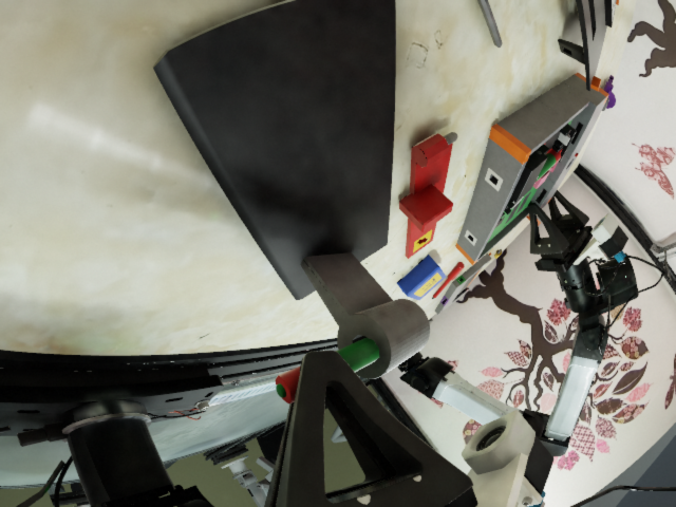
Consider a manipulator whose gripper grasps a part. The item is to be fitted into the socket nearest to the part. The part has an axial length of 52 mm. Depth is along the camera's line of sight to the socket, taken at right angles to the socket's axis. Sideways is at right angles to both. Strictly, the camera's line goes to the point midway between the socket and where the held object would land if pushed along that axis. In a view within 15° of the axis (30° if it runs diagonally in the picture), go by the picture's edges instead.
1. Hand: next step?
Tilt the part's rear end 9° nearer to the camera, pivoting on its leading end. Shift the part 2.8 mm toward the top of the picture and 5.6 mm further from the camera. Then push it straight in.
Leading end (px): (370, 349)
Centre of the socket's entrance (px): (362, 347)
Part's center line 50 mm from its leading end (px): (282, 390)
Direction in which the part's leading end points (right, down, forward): [0.76, -0.14, 0.63]

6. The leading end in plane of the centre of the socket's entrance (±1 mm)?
Yes
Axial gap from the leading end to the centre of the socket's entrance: 0.9 mm
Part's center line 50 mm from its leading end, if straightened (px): (290, 386)
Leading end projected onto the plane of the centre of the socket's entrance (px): (372, 348)
